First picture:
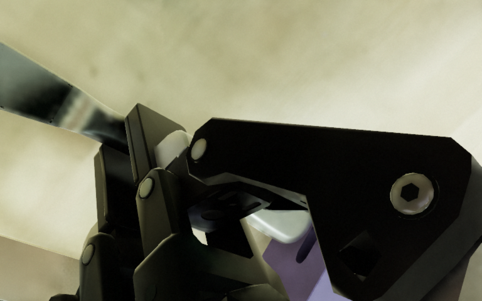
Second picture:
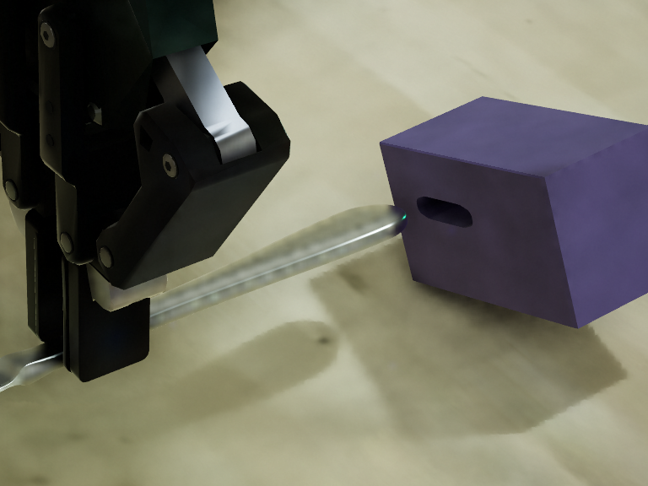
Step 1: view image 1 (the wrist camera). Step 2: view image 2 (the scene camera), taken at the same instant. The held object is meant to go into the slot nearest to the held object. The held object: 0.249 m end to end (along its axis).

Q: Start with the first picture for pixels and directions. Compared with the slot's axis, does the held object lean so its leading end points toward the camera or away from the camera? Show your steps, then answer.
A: If it were straight, the held object would be seen about 43° from end-on
It's seen about 41° from end-on
Its back end leans 43 - 41 = 2° toward the camera, so its leading end points away from the camera
So: Away

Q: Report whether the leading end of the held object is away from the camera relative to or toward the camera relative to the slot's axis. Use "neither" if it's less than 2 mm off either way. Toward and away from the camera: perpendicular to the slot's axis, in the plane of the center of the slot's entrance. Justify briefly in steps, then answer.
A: The first picture: leading end at [307, 226], slot at [309, 241]
The second picture: leading end at [397, 211], slot at [444, 211]
Let g be the gap along the axis, d the offset away from the first picture's camera, and s the offset downward in the first picture
s ≈ -6.0 mm
In the first picture it looks 3.8 mm out along the axis: 0.66 g + 0.75 d + 0.02 s = 3.8
In the second picture it looks -5.5 mm across the axis (down is positive): 0.96 d + 0.27 s = -5.5
Solving: g = 10.5 mm, d = -4.0 mm
So: Toward
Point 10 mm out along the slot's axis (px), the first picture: [297, 235]
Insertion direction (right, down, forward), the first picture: [0.71, 0.43, 0.55]
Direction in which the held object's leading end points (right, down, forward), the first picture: [0.70, 0.41, 0.58]
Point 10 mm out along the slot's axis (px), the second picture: [415, 225]
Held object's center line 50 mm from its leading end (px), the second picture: [247, 274]
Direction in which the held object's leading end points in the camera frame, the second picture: [0.81, -0.34, 0.48]
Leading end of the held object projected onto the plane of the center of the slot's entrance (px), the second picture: [427, 197]
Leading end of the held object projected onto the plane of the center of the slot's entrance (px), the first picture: [320, 233]
